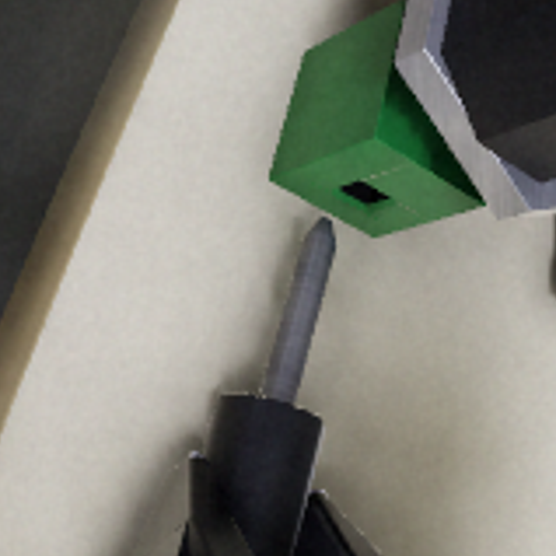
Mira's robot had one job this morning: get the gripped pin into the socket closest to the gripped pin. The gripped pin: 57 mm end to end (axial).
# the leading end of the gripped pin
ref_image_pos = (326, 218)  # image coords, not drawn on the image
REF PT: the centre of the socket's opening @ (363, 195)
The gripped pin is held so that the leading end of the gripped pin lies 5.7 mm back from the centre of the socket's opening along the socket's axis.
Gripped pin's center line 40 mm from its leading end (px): (252, 485)
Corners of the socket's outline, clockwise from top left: (334, 191), (361, 181), (392, 199), (366, 209)
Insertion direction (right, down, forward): [0.25, -0.83, 0.51]
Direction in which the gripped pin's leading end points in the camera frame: [0.25, -0.83, 0.49]
